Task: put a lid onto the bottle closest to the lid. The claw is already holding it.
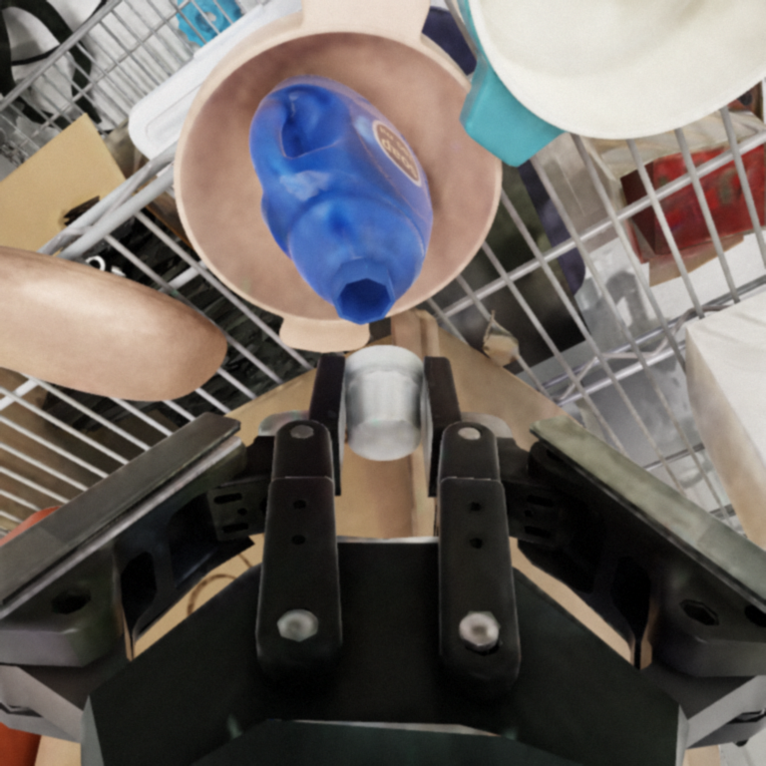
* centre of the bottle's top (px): (364, 300)
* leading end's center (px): (381, 373)
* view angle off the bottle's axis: 39°
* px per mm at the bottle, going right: 3.3
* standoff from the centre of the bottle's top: 2.8 cm
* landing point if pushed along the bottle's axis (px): (372, 310)
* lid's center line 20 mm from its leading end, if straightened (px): (389, 427)
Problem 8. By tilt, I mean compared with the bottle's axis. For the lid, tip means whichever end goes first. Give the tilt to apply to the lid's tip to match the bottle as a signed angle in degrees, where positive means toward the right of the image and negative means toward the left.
-4°
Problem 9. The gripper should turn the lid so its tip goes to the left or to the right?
So the tip goes to the left.
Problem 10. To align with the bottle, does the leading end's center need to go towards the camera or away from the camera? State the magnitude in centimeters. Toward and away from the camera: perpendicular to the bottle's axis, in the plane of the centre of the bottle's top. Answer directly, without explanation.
towards, 0.5 cm
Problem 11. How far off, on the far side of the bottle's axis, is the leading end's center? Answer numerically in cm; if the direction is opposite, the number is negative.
0.5
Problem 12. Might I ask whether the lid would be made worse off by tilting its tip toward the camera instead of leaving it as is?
Yes
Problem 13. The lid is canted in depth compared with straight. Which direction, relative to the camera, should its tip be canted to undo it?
Away from the camera
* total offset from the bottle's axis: 0.5 cm
